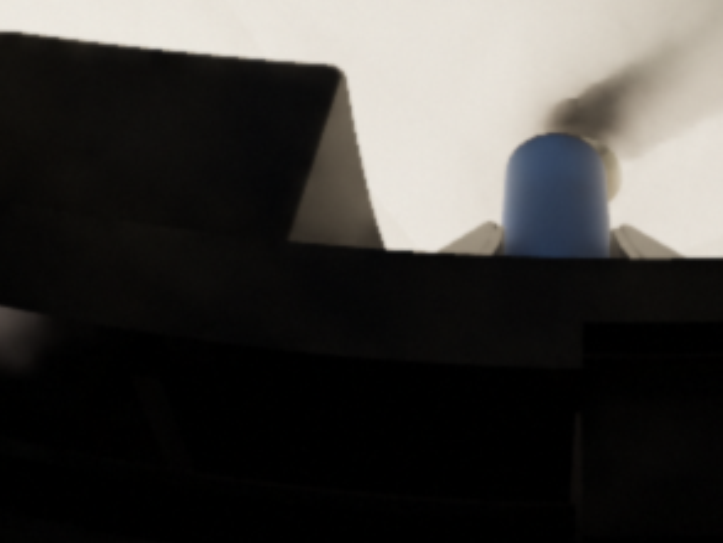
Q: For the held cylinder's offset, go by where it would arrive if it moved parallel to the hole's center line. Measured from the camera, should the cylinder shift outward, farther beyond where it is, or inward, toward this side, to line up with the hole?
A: Outward

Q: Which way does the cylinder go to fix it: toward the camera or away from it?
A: Away from the camera, 6.4 mm.

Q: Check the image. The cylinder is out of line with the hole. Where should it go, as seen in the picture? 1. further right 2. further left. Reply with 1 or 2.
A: 1

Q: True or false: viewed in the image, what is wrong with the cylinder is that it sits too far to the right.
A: False

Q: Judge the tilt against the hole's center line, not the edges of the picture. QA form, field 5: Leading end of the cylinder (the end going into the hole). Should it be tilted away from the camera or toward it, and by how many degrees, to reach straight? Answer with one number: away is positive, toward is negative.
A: -9°
